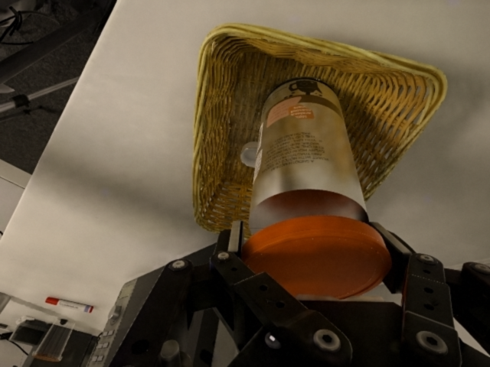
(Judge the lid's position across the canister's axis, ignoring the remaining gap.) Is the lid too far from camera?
No

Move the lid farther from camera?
Yes

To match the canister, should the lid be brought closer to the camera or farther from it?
Farther

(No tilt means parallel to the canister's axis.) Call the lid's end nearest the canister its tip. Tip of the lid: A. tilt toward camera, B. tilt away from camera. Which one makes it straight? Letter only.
A

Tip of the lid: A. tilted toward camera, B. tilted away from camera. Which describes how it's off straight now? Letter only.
B

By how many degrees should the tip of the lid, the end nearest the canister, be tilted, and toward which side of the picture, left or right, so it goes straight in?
7° to the right

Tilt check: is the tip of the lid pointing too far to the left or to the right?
left

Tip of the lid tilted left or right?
Left
